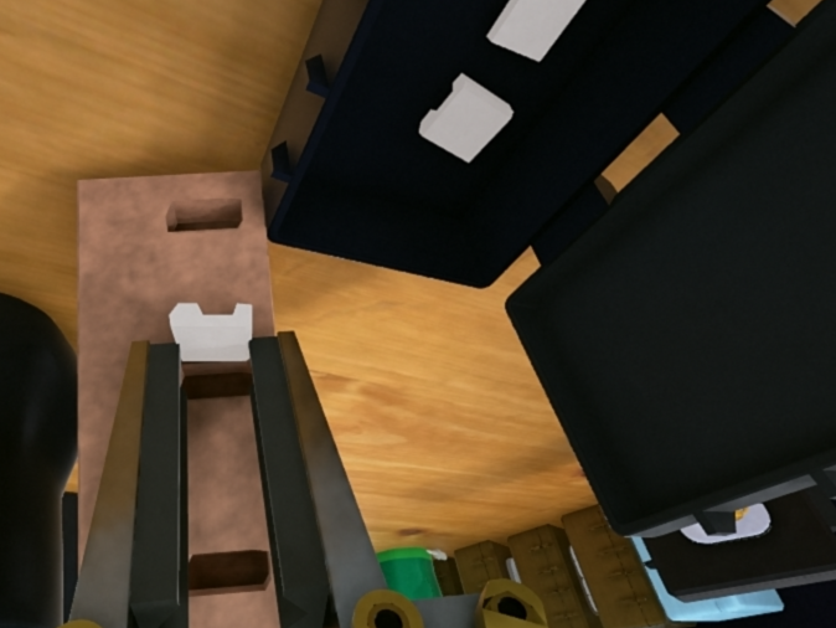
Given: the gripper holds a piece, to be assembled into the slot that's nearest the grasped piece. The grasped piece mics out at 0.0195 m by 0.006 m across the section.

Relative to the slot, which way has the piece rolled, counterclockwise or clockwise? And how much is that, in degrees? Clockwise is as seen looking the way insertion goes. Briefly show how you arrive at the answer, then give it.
Across its leading end, its midline runs from (180, 350) to (251, 350)
Matched to the slot, that would run from (180, 353) to (251, 348)
So it's rolled about 4° clockwise
Answer: Clockwise, 4 deg

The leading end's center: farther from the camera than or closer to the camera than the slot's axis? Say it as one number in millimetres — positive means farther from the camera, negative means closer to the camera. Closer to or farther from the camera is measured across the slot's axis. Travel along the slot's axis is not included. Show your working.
Leading end at (216, 350), slot at (213, 379)
Gap along the axis ≈ 10.2 mm
Pushed straight in, it lands at (217, 361)
Its miss has a component of 17.5 px farther from the camera
Scale that way ≈ 3.3 px/mm
Offset = 17.5 / 3.3 = 5.3 mm
Answer: 5.3

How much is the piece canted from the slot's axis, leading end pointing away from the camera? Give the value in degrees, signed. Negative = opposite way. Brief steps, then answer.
Leading end at (216, 350)
20 mm back along its center line: (211, 318)
If it were straight, that would be at (212, 325)
The difference has a component of 7.2 px farther from the camera
At about 3.96 px/mm, that's 7.2 / 3.96 = 1.8 mm
Its tail end leans asin(1.8 / 20) = 5° that way, so its leading end points closer to the camera
Answer: -5

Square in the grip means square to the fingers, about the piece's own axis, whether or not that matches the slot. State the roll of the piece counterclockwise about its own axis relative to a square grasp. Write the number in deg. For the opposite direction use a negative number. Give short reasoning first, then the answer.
Across its leading end, its midline runs from (180, 350) to (251, 350)
Square in the fingers, that would run from (180, 353) to (251, 348)
So it's rolled about 5° clockwise
Answer: -5

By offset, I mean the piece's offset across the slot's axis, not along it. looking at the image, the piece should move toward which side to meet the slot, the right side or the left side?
the left side

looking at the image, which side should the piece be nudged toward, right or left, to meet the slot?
left
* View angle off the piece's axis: 23 deg
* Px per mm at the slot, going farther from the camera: 3.3
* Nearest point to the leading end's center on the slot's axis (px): (211, 370)
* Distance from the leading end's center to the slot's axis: 5.7 mm
